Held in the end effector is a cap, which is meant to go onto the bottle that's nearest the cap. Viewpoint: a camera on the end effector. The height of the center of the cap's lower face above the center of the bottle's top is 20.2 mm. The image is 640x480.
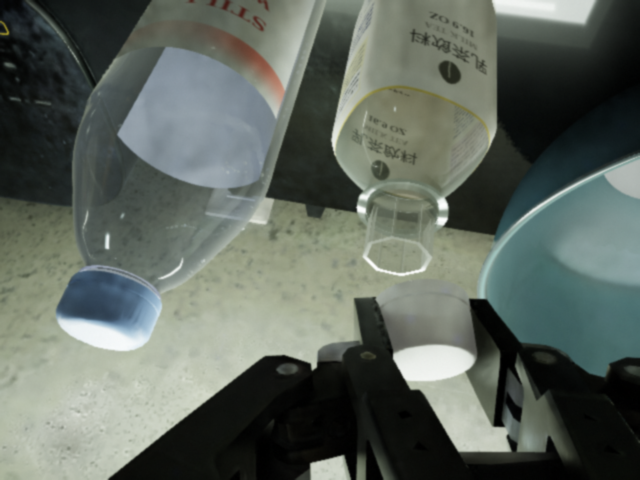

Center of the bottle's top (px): (396, 257)
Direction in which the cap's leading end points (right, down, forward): [0.01, -0.80, 0.60]
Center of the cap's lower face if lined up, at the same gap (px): (390, 309)
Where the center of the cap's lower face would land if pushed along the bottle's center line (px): (424, 250)

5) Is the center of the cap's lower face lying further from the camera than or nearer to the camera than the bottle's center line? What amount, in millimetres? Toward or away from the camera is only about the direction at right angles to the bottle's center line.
Nearer, 5.8 mm

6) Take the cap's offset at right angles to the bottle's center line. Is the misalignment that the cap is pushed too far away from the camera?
No

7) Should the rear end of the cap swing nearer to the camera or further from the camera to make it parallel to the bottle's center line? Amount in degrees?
Further, 1.3°

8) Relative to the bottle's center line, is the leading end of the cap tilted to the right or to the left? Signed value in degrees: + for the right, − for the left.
-9.7

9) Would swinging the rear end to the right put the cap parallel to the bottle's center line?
No

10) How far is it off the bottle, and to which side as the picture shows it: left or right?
9.0 mm to the right

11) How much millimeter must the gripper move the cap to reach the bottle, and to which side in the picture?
9.0 mm to the left
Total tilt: 9.8°
